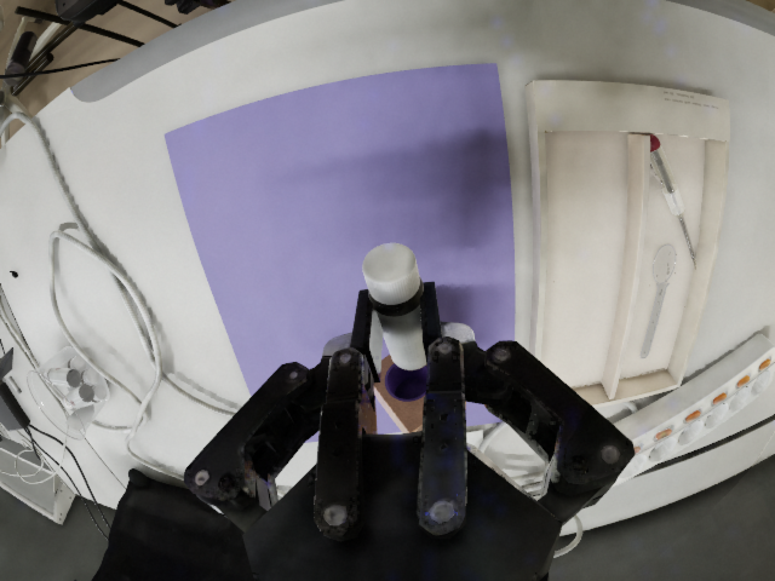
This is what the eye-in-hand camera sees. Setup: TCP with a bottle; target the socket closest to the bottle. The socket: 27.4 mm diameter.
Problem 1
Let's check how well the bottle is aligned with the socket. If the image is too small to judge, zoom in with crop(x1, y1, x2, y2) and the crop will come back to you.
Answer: crop(280, 190, 530, 440)
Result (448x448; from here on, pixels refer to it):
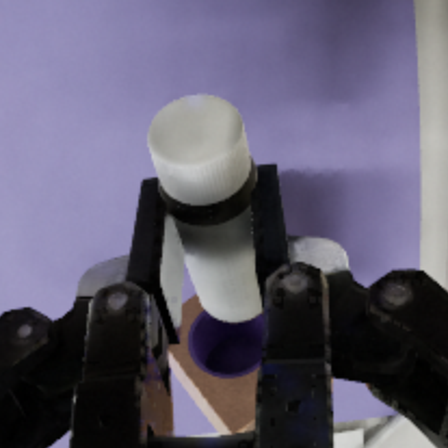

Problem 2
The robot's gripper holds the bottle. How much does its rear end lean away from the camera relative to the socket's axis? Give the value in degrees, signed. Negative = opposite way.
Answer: -2.9

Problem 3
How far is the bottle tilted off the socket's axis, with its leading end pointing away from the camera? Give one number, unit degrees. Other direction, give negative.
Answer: +2.9

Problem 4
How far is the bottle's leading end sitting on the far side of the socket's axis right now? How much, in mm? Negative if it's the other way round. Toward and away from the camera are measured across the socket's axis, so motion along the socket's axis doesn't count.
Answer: +0.5

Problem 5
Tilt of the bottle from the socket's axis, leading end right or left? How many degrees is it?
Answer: 0.7° right

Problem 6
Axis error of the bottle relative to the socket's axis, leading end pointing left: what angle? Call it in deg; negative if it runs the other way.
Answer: -0.7

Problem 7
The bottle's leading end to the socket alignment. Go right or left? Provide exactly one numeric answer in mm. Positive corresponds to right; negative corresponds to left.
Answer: -6.1
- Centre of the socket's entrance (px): (230, 338)
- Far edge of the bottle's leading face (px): (228, 259)
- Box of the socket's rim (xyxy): [191, 304, 269, 374]
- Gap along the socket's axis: 30.6 mm
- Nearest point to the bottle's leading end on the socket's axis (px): (218, 296)
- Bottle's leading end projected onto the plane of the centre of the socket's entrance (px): (246, 332)
